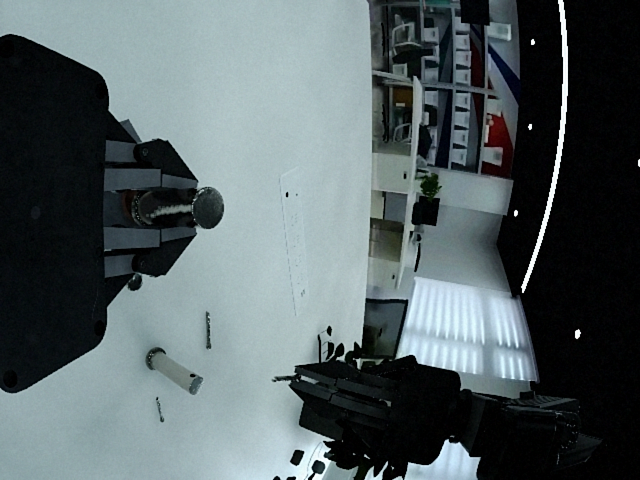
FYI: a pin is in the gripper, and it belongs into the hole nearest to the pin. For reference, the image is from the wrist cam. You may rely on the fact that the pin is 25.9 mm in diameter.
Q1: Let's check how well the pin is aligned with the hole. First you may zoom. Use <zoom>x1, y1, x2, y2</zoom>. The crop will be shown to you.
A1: <zoom>90, 130, 270, 310</zoom>
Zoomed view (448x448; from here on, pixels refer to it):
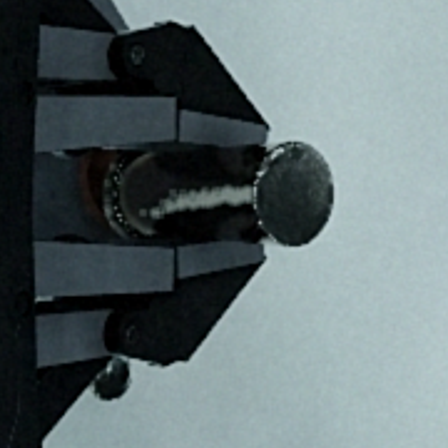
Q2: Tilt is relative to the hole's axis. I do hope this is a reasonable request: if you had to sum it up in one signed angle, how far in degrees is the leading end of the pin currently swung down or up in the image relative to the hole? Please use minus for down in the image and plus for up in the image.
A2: -4°
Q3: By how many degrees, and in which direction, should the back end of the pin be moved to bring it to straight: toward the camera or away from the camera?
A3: 7°, away from the camera
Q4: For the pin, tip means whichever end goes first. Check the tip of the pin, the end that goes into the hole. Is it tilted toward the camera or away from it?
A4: Away from it
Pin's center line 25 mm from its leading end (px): (191, 193)
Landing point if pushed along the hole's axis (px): (120, 189)
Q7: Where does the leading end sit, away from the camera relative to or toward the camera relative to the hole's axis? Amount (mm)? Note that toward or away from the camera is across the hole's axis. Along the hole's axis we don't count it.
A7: 2.4 mm toward
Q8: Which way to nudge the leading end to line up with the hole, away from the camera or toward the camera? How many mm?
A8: 2.4 mm away
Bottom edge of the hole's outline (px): (122, 222)
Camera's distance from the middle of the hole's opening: 20.0 cm
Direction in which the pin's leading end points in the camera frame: [-0.87, -0.09, 0.48]
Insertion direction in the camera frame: [-0.92, -0.16, 0.37]
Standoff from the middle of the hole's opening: 13.1 mm
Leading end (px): (145, 193)
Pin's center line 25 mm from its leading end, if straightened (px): (201, 202)
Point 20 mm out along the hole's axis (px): (169, 177)
